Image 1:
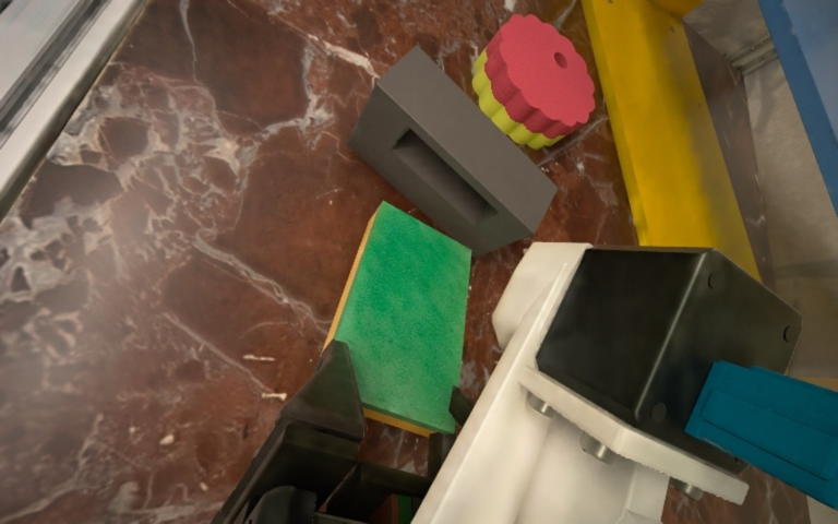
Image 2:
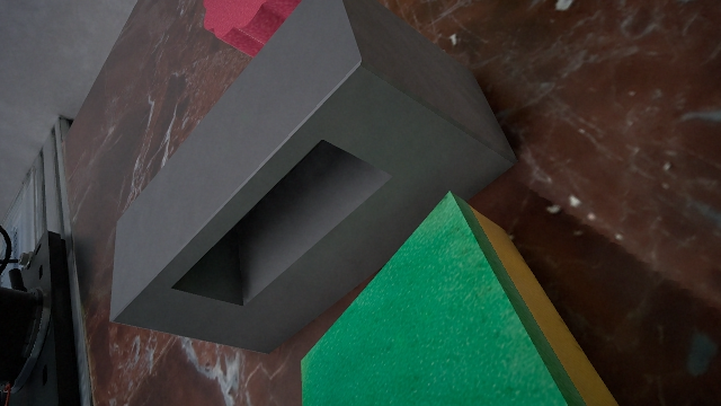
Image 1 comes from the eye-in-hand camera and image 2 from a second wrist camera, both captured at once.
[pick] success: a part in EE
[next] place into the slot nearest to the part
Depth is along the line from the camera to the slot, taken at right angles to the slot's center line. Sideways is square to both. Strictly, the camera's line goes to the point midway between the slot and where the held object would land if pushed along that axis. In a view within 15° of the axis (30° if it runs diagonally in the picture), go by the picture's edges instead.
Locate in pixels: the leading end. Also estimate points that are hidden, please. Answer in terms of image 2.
(399, 296)
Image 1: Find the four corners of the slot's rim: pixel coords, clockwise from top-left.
(406, 124), (499, 212), (474, 226), (389, 149)
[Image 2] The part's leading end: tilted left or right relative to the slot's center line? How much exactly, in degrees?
Right, 1°
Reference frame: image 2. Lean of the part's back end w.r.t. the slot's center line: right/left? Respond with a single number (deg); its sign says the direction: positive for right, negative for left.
-1
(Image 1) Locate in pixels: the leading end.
(421, 234)
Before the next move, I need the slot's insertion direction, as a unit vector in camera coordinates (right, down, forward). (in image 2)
[-0.20, -0.75, 0.63]
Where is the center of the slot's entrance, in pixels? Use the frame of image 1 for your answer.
(443, 180)
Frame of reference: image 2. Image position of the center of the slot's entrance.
(276, 235)
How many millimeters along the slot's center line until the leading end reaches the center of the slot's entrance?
21 mm
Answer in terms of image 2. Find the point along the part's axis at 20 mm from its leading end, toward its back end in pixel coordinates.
(413, 342)
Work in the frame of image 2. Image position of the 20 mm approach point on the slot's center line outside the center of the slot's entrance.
(284, 293)
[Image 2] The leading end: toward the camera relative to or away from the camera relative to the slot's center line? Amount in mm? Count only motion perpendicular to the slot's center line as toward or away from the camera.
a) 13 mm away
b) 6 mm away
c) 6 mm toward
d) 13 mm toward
a
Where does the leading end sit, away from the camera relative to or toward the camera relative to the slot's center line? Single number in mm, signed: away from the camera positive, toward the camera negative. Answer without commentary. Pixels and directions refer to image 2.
+13
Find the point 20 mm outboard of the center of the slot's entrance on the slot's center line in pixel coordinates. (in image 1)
(427, 202)
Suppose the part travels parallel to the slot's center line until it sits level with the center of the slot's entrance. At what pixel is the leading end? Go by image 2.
(382, 238)
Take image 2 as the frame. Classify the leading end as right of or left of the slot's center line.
Right
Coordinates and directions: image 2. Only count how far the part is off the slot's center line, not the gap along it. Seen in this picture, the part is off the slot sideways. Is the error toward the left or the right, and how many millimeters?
Toward the right, 31 mm
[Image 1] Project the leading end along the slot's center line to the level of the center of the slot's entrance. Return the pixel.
(436, 213)
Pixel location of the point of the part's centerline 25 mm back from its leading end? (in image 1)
(414, 263)
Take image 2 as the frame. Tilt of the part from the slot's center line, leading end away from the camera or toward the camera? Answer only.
Away
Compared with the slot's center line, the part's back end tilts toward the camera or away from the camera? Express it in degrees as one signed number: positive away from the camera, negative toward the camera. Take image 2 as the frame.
-22
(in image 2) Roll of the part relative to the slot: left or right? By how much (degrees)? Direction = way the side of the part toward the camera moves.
Left, 1°
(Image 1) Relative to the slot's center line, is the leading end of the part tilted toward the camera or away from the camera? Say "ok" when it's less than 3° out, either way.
Away
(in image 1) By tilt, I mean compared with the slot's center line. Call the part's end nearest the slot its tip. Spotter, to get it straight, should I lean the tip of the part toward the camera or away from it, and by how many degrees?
Toward the camera, 16°
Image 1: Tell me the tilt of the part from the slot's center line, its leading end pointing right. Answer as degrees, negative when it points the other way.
-16
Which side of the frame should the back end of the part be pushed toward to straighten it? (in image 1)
Left
